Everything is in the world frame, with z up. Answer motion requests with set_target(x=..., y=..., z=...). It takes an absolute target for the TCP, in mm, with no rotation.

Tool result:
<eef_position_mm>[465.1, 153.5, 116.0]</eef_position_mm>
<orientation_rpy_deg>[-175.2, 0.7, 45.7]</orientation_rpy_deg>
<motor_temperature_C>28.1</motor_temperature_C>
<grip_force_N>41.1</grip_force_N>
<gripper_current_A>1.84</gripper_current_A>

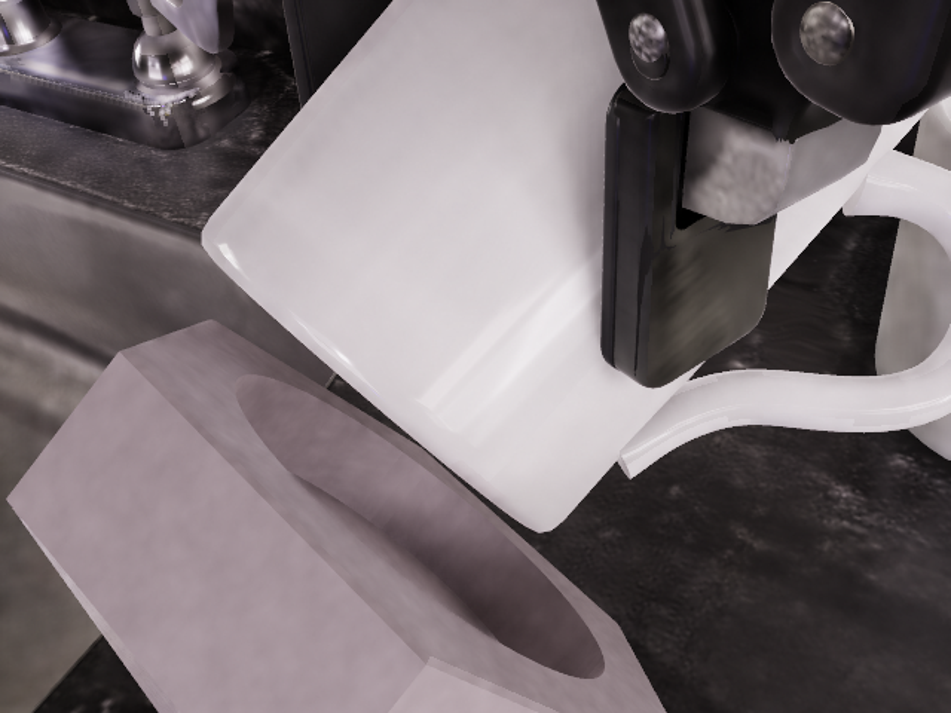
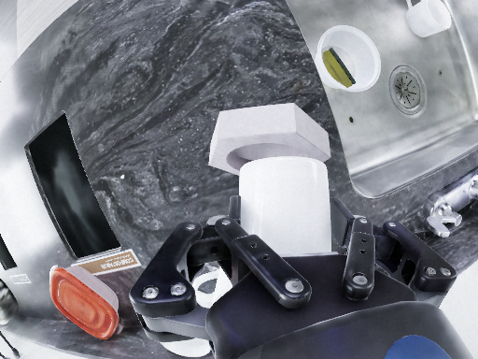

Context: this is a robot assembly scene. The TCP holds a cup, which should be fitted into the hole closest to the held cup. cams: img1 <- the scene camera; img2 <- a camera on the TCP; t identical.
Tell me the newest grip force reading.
41.1 N
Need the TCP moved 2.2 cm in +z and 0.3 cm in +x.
set_target(x=468.1, y=153.5, z=138.0)
